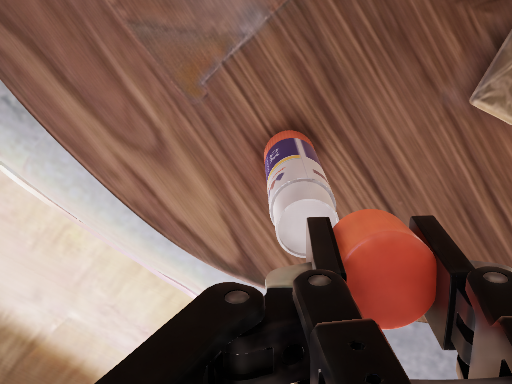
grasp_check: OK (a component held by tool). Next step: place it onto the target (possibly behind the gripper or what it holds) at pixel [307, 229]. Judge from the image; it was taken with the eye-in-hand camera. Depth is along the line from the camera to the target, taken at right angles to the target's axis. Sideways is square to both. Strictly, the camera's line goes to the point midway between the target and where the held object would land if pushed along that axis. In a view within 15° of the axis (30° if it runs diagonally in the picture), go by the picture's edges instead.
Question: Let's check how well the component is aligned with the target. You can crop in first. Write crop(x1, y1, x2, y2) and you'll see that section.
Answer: crop(190, 90, 450, 350)
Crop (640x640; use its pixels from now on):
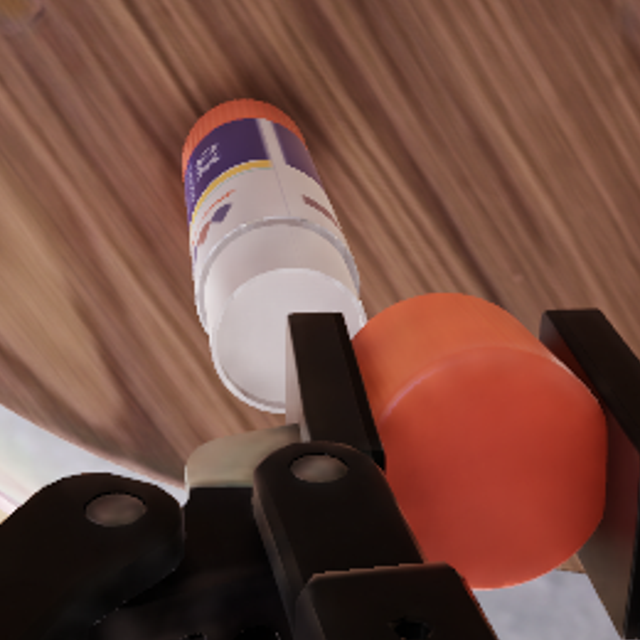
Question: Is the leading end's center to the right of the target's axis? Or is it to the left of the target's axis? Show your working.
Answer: Leading end at (439, 400), target at (290, 342)
Gap along the axis ≈ 37.8 mm
Pushed straight on, it lands at (387, 285)
Its miss has a component of 110.1 px to the right
Scale that way ≈ 6.79 px/mm
Offset = 110.1 / 6.79 = 16.2 mm
So: right
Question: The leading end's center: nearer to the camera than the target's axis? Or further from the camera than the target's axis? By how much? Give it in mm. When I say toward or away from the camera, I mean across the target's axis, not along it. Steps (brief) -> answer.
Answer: Leading end at (439, 400), target at (290, 342)
Gap along the axis ≈ 37.8 mm
Pushed straight on, it lands at (387, 285)
Its miss has a component of 22.2 px nearer to the camera
Scale that way ≈ 6.19 px/mm
Offset = 22.2 / 6.19 = 3.6 mm
So: nearer, 3.6 mm
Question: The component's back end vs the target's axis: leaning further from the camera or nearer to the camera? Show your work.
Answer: Leading end at (439, 400)
20 mm back along its center line: (478, 456)
If it were straight, that would be at (477, 482)
The difference has a component of 24.0 px nearer to the camera
At about 8.11 px/mm, that's 24.0 / 8.11 = 3.0 mm
Its back end leans asin(3.0 / 20) = 9° that way, so its leading end points further from the camera
So: nearer
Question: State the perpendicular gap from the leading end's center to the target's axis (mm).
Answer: 16.6 mm
